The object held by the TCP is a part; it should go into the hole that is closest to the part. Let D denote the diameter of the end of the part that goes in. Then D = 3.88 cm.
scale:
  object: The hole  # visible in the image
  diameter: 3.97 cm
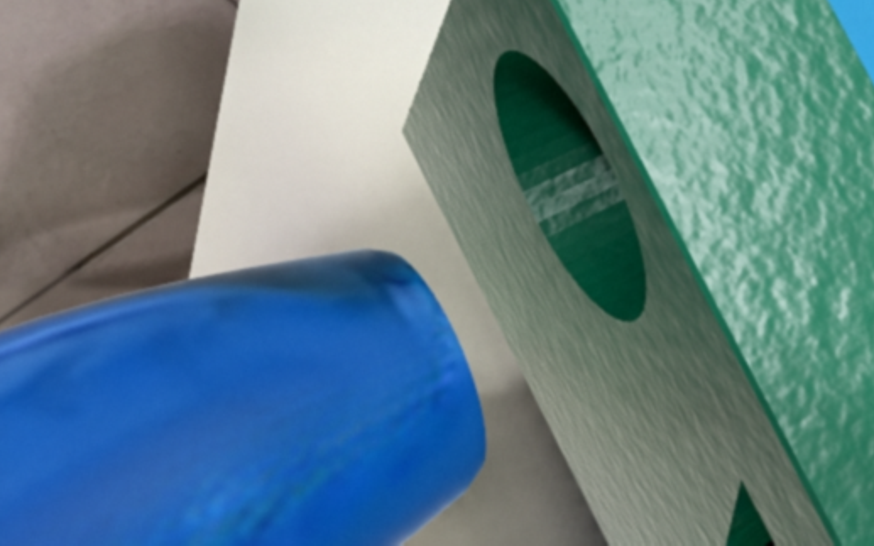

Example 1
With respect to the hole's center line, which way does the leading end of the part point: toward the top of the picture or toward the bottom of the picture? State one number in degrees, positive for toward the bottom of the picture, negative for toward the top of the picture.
4
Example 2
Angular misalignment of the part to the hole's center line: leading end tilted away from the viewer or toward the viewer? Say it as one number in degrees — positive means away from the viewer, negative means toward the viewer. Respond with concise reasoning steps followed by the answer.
If it were straight, the part would be seen about 82° from end-on
It's seen about 73° from end-on
Its tail end leans 82 - 73 = 9° toward the viewer, so its leading end points away from the viewer
=> 9
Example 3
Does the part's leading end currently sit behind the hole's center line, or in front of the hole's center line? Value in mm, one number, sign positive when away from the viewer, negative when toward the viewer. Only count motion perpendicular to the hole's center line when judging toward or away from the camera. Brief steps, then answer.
Leading end at (433, 359), hole at (564, 188)
Gap along the axis ≈ 26.3 mm
Pushed straight in, it lands at (621, 261)
Its miss has a component of 18.2 px toward the viewer
Scale that way ≈ 2.36 px/mm
Offset = 18.2 / 2.36 = 7.7 mm
=> -7.7
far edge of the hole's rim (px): (531, 210)
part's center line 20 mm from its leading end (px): (267, 435)
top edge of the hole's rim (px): (499, 56)
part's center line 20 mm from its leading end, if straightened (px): (269, 445)
